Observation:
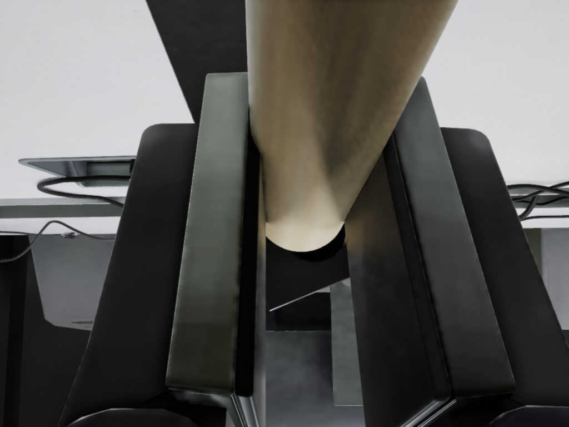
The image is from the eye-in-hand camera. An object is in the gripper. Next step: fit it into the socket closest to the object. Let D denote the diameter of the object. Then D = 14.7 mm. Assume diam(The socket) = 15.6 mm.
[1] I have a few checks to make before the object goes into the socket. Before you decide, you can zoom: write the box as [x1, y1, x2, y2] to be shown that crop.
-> [110, 10, 450, 350]
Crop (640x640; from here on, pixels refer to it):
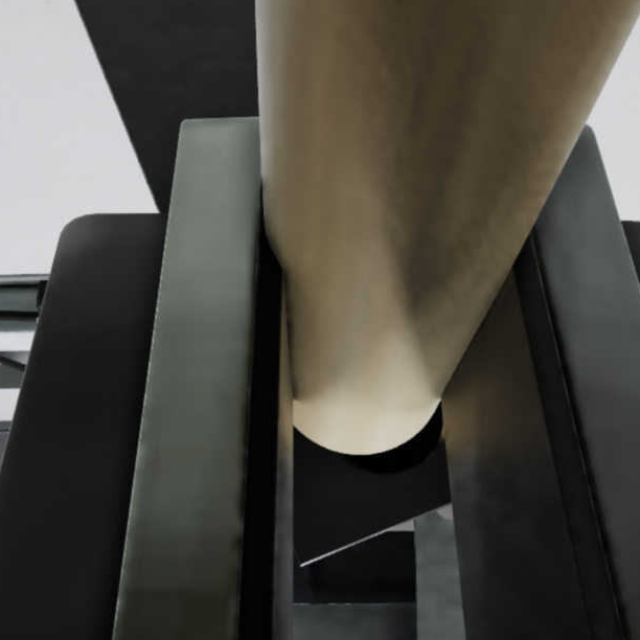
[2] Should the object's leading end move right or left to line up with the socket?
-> right
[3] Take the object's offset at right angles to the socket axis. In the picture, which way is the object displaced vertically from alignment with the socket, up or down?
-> Up
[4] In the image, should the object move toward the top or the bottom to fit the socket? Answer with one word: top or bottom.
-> bottom
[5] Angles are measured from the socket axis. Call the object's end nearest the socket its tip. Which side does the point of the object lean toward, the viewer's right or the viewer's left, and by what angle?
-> The viewer's left, 6°
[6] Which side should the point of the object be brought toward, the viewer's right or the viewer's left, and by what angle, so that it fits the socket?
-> The viewer's right, 6°
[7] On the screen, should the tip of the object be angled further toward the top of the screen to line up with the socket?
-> Yes
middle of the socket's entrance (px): (382, 403)
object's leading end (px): (358, 370)
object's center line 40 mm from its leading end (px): (418, 96)
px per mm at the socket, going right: 9.0
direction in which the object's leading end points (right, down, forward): [-0.03, 0.27, 0.96]
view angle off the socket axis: 5°
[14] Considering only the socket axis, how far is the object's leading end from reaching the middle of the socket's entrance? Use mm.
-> Unclear when looking along the axis: roughly 19 to 30 mm. A look from the side would settle it.
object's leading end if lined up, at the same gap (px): (377, 381)
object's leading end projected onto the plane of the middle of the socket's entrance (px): (368, 395)
